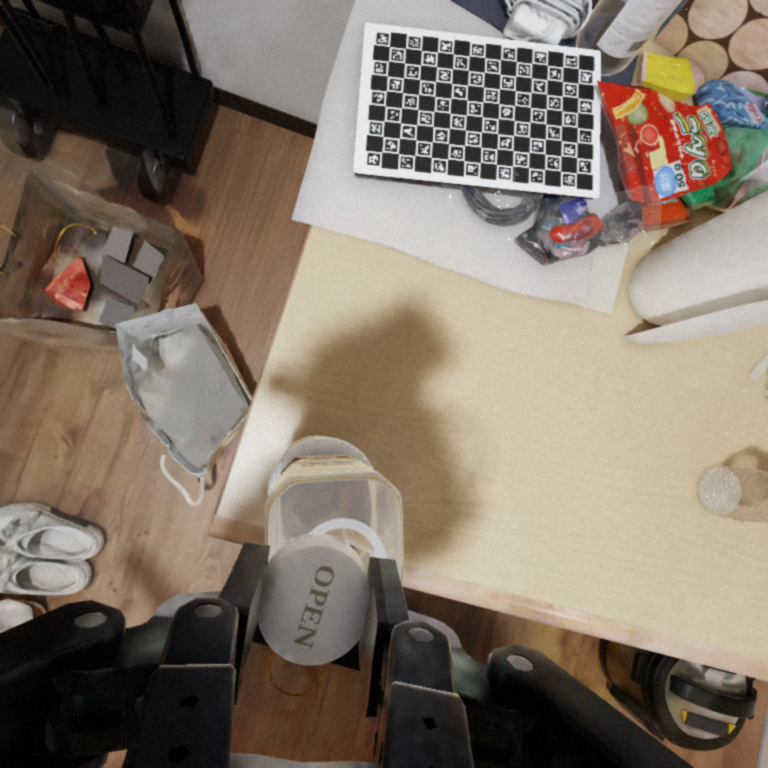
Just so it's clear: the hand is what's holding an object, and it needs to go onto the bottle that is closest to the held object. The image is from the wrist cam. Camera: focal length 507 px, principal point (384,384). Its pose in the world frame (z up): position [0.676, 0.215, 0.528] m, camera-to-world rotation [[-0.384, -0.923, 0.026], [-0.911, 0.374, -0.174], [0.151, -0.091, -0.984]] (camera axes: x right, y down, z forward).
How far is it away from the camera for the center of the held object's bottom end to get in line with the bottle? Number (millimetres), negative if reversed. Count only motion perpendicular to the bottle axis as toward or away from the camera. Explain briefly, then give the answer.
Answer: Leading end at (314,586), bottle at (345,580)
Gap along the axis ≈ 11.5 mm
Pushed straight on, it lands at (314,575)
Its miss has a component of 11.0 px toward the camera
Scale that way ≈ 3.19 px/mm
Offset = 11.0 / 3.19 = 3.4 mm
So: 3.4
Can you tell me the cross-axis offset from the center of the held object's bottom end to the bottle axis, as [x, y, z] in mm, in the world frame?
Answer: [-5.5, -8.5, 0.0]
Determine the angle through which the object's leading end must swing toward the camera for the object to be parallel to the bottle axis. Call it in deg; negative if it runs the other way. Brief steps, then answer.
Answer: If it were straight, the object would be seen about 16° from end-on
It's seen about 13° from end-on
Its tail end leans 16 - 13 = 3° toward the camera, so its leading end points away from the camera
So: 3
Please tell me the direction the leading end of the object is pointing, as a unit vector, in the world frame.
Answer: [-0.06, 0.01, -1.00]
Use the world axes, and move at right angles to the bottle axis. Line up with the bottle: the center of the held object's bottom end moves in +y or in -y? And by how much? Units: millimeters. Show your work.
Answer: Move right ≈ 9.6 mm, along [-0.23, -0.97, 0.00]
Move away from the camera ≈ 3.4 mm, along [-0.97, 0.23, 0.00]
y: 9.6 × -0.97 + 3.4 × 0.23 = -8.5 mm
So: -y, 8.5 mm
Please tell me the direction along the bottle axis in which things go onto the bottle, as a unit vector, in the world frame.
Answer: [0.00, 0.00, -1.00]
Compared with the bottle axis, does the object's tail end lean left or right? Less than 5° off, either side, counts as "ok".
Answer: ok
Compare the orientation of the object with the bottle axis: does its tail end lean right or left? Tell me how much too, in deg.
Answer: Left, 1°
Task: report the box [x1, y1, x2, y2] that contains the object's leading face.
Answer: [260, 533, 366, 642]
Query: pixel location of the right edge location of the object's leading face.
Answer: (366,575)
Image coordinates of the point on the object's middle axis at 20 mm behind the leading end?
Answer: (314,605)
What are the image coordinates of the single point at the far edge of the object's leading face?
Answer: (323,641)
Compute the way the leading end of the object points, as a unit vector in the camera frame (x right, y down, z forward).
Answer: [-0.13, 0.15, 0.98]
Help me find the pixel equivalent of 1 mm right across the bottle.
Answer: 3.1
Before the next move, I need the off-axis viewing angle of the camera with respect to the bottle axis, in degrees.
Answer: 16°
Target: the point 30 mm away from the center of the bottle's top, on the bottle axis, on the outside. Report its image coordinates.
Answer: (354,613)
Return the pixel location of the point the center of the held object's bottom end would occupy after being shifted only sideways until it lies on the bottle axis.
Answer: (348,591)
